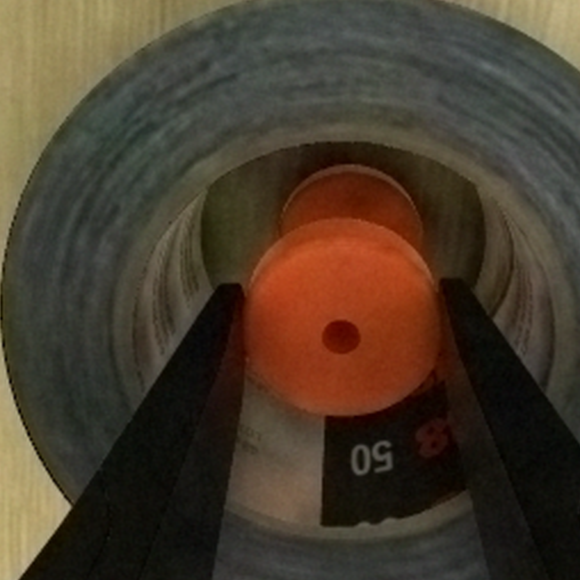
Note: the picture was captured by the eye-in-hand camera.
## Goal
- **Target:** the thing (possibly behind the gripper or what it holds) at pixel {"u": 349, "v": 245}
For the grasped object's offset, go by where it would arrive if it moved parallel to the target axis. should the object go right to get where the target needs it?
yes
